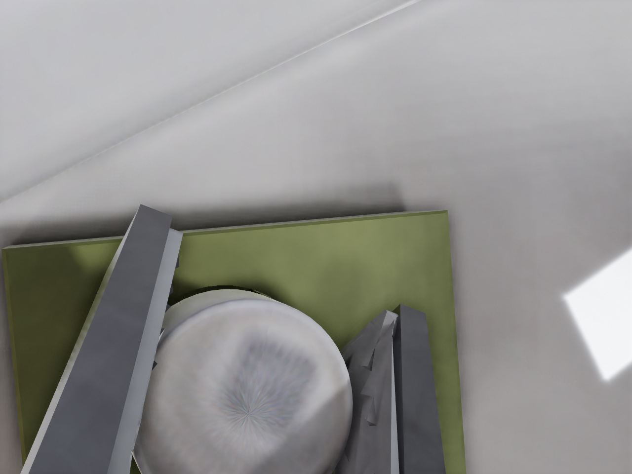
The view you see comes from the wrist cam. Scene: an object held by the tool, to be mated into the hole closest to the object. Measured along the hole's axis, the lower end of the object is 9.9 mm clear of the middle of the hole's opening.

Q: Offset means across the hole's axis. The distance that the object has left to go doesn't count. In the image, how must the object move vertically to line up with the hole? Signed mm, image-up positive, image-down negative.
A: -1.5 mm

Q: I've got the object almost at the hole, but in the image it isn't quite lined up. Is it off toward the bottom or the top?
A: top

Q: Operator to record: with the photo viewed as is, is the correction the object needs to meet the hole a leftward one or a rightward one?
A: Rightward

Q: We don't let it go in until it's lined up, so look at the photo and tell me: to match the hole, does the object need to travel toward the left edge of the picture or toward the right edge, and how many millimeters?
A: Toward the right edge, 1.5 mm

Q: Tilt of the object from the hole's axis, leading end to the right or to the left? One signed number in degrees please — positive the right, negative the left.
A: -1

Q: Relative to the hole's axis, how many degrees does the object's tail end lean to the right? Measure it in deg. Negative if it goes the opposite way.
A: 1
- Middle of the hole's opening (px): (221, 388)
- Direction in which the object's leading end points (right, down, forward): [-0.33, -0.01, 0.94]
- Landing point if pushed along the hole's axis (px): (212, 379)
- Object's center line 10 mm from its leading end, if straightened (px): (239, 408)
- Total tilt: 1 deg
